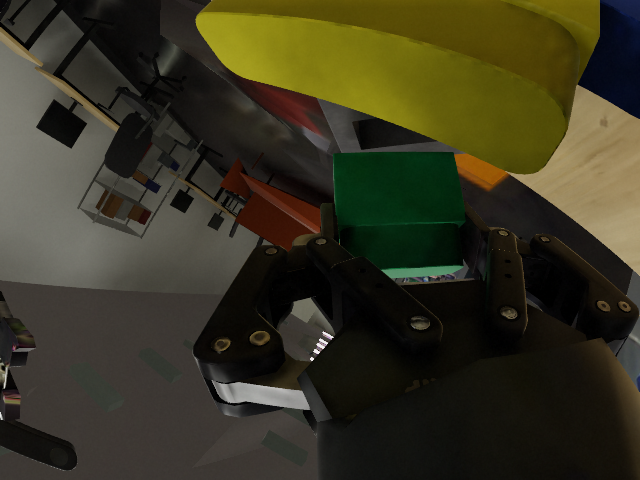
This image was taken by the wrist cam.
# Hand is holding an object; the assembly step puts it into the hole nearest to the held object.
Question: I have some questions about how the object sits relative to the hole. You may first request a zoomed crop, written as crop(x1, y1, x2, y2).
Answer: crop(220, 90, 500, 370)
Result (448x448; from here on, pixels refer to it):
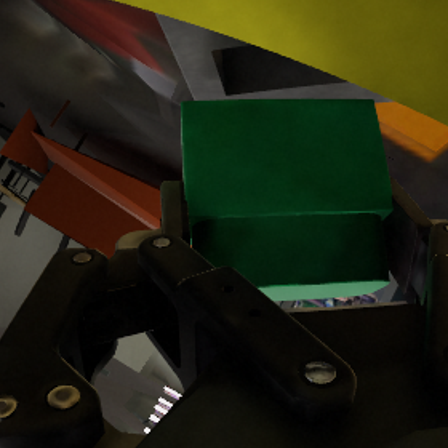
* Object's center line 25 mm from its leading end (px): [282, 190]

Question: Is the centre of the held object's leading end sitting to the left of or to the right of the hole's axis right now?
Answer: Left
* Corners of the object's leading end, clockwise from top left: [180, 100], [374, 99], [349, 140], [181, 144]

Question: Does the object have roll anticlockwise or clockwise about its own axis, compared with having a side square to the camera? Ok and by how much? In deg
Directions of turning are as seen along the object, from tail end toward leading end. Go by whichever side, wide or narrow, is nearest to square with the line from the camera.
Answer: Clockwise, 12°
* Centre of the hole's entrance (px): [304, 64]
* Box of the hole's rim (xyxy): [210, 30, 393, 96]
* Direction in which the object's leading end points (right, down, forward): [-0.03, -0.96, 0.27]

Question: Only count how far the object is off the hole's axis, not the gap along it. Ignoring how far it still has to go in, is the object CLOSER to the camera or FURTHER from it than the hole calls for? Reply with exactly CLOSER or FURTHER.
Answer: CLOSER

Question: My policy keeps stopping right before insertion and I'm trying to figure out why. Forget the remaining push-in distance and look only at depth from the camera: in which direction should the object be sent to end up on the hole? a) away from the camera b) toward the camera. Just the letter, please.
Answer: a
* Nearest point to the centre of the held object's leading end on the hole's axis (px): [314, 128]
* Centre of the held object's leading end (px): [273, 121]
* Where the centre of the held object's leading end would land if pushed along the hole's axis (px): [265, 56]

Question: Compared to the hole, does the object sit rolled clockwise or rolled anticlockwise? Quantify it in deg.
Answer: Clockwise, 13°

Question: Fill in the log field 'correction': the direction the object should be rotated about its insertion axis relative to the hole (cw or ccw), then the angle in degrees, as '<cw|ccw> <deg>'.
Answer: ccw 13

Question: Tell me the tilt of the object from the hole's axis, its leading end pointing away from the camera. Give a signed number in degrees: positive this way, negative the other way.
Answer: 1
